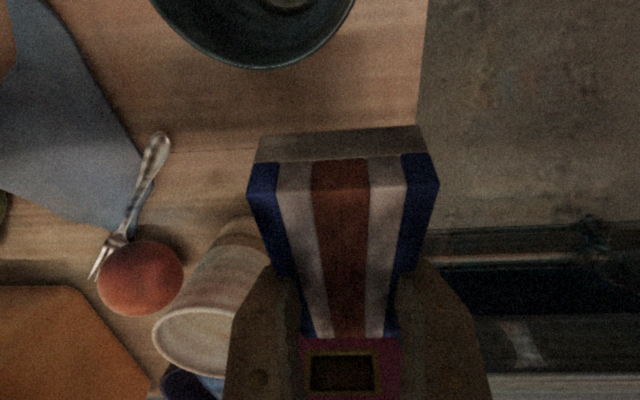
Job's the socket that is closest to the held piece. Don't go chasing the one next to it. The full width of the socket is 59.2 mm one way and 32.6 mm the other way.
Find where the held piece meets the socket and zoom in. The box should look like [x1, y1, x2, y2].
[150, 30, 520, 400]
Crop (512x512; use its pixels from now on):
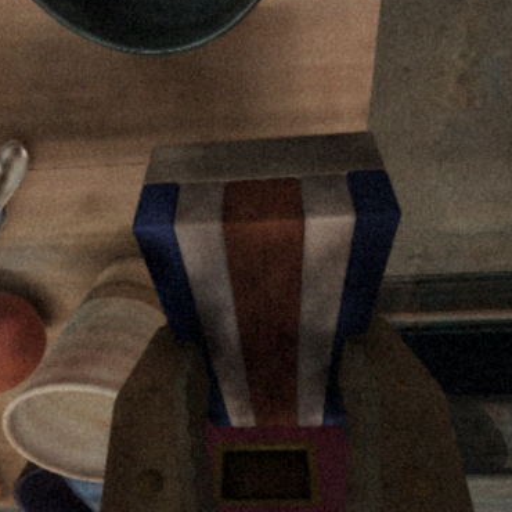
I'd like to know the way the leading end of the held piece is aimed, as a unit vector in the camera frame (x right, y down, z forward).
[0.09, 0.68, 0.73]
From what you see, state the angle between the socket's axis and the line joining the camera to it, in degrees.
14
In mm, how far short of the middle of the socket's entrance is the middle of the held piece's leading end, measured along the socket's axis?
Unclear from nearly end-on: probably 107 to 141 mm. A side view would settle it.
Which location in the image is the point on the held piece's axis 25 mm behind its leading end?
(273, 367)
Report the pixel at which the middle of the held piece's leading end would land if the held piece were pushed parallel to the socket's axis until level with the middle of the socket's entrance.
(280, 468)
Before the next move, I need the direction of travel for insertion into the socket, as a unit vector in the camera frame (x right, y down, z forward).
[0.10, 0.68, 0.73]
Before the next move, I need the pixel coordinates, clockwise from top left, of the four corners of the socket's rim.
(222, 446), (306, 445), (311, 499), (221, 499)
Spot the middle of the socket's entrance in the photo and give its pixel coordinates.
(265, 471)
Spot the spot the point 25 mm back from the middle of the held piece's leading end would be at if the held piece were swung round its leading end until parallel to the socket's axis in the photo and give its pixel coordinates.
(273, 367)
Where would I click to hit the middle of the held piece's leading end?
(274, 391)
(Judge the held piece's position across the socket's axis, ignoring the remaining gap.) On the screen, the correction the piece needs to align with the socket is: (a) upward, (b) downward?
(b) downward
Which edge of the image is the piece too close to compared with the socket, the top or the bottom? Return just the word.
top
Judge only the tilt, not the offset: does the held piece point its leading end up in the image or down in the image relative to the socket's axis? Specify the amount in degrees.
0 deg
